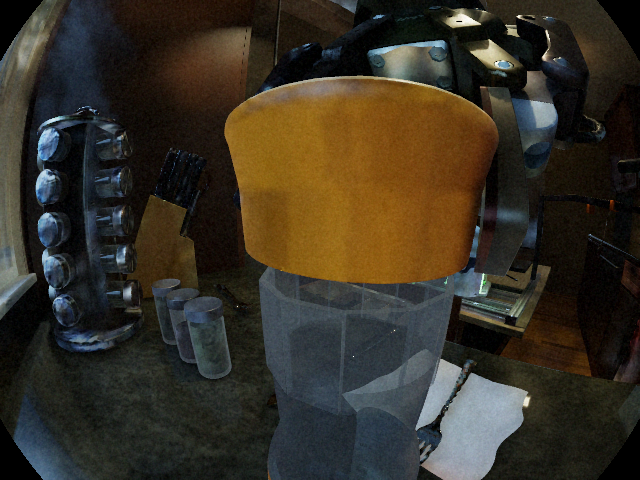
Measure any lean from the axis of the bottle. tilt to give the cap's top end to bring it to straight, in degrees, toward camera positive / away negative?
-2.2°
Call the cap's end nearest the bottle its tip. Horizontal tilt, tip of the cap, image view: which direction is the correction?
Right
